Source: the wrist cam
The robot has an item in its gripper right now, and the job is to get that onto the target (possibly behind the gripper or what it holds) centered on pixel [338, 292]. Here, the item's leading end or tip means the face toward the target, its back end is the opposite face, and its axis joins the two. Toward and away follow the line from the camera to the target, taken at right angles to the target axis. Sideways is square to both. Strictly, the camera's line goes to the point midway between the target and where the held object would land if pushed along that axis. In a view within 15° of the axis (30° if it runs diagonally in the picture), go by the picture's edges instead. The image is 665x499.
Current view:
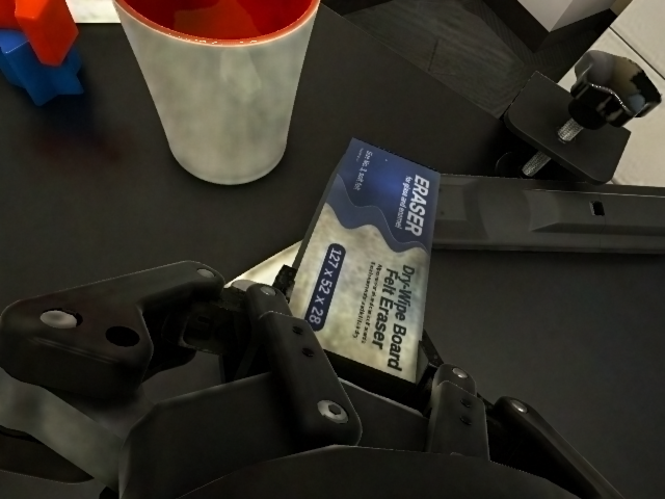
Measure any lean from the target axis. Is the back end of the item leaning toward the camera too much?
No

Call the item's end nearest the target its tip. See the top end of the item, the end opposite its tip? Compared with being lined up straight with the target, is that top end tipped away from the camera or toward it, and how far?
Away from the camera, 16 degrees.
